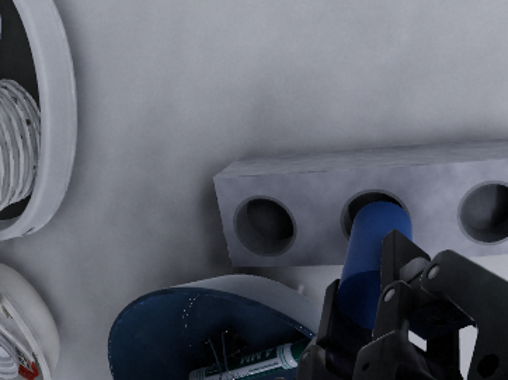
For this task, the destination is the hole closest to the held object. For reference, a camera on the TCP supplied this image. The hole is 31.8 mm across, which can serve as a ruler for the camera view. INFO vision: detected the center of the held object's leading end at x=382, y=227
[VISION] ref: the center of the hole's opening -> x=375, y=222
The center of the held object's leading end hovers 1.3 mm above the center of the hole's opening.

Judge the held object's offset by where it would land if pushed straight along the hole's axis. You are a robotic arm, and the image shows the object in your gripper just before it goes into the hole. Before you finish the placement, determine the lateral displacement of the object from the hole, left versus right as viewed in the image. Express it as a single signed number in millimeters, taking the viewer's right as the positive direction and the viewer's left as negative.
+4.0 mm

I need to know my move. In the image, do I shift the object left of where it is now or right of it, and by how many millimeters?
Left of it, 4.0 mm

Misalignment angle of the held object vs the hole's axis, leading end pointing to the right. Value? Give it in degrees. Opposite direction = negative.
-1

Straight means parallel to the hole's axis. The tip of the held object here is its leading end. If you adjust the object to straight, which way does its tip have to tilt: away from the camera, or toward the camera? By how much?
Away from the camera, 5 degrees

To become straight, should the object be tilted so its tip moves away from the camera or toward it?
It should be tilted so its tip moves away from the camera.
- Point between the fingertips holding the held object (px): x=378, y=272
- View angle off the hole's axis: 24°
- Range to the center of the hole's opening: 22.6 cm
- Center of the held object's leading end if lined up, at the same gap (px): x=375, y=223
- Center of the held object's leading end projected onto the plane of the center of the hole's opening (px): x=382, y=226
